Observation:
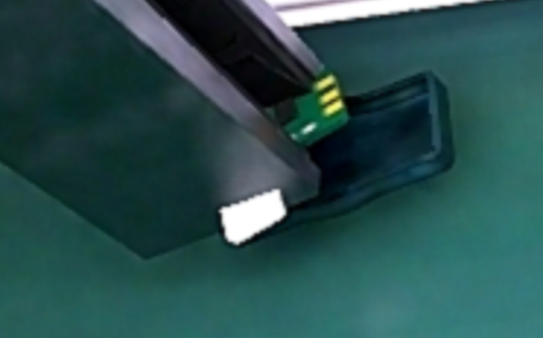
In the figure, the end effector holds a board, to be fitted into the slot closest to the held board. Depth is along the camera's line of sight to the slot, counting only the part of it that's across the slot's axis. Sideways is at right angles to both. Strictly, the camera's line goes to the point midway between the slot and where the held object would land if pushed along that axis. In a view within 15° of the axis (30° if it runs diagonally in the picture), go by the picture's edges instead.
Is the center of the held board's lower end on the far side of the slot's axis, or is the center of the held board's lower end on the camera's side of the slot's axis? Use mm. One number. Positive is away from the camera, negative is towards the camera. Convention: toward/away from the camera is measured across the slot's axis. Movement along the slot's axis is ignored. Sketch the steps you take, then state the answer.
Leading end at (247, 150), slot at (328, 151)
Gap along the axis ≈ 6.5 mm
Pushed straight in, it lands at (275, 172)
Its miss has a component of 24.0 px away from the camera
Scale that way ≈ 5.27 px/mm
Offset = 24.0 / 5.27 = 4.6 mm
Answer: 4.6
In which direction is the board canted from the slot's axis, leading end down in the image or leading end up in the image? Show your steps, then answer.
Leading end at (247, 150)
10 mm back along its center line: (201, 106)
If it were straight, that would be at (200, 114)
The difference has a component of 6.6 px up in the image
At about 8.16 px/mm, that's 6.6 / 8.16 = 0.8 mm
Its tail end leans asin(0.8 / 10) = 5° that way, so its leading end points down in the image
Answer: Down
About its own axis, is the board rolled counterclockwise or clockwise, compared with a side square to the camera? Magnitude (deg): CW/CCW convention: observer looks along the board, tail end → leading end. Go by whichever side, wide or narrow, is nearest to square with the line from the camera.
Clockwise, 19 degrees
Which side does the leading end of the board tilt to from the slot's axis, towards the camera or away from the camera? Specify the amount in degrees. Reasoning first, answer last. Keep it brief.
Leading end at (247, 150)
10 mm back along its center line: (201, 106)
If it were straight, that would be at (200, 114)
The difference has a component of 5.5 px away from the camera
At about 5.36 px/mm, that's 5.5 / 5.36 = 1.0 mm
Its tail end leans asin(1.0 / 10) = 6° that way, so its leading end points towards the camera
Answer: Towards, 6 degrees
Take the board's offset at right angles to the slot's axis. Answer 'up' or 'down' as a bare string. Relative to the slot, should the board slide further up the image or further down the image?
up
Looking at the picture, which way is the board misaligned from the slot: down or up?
Down
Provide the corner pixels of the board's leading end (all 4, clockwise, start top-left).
(144, 178), (334, 71), (351, 121), (154, 233)
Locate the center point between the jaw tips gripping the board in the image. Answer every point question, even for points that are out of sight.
(233, 156)
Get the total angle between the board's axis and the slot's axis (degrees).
7 degrees
